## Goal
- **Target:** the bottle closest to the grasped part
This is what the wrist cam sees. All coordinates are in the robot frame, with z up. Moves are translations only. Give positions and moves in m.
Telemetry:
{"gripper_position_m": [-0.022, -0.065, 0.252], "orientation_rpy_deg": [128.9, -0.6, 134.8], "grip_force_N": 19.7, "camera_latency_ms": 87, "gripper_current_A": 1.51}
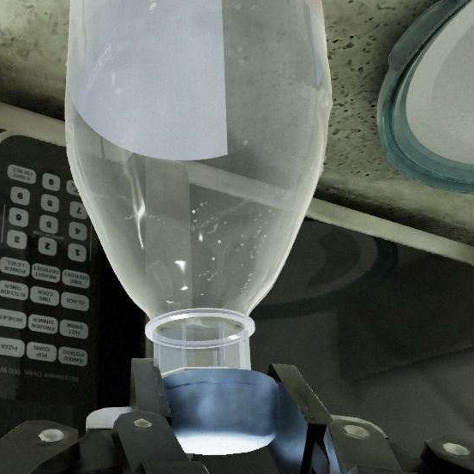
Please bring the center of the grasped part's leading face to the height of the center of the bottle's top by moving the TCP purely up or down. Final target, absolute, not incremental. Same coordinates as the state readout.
[-0.022, -0.065, 0.250]
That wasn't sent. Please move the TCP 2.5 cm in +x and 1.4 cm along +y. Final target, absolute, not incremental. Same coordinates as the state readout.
[0.003, -0.051, 0.252]
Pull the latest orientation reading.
[128.9, -0.6, 134.8]
